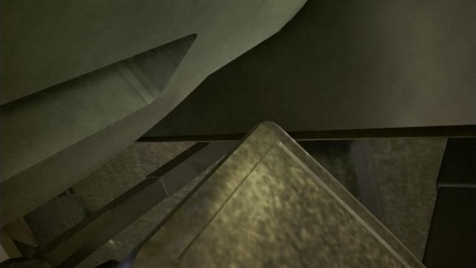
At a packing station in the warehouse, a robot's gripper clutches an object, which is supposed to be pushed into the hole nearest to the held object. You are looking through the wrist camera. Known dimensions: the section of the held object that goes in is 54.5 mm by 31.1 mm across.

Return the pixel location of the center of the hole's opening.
[92, 108]

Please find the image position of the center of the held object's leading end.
[184, 194]

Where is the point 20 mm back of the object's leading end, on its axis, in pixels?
[245, 256]

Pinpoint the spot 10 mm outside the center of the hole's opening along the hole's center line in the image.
[120, 141]

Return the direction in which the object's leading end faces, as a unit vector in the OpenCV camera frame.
[-0.70, -0.71, 0.04]

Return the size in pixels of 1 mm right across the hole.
4.5

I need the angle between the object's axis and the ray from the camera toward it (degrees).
89 degrees

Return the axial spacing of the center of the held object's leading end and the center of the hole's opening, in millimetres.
29.0 mm

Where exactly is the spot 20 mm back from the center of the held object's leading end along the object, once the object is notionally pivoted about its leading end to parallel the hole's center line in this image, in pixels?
[240, 261]

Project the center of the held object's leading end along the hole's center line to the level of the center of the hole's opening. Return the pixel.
[104, 99]

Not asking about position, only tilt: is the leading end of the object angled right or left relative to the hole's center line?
left

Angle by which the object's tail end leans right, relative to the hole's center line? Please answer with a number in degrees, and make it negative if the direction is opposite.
4

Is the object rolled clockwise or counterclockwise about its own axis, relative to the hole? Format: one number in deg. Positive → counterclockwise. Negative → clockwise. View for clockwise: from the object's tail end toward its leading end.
-2

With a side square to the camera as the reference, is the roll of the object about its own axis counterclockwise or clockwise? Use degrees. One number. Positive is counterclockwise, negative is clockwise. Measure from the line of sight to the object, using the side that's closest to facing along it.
-33

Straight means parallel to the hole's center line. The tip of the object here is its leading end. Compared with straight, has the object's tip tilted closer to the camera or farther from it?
Farther from the camera.

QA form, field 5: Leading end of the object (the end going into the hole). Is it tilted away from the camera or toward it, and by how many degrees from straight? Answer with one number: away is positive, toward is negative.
2°
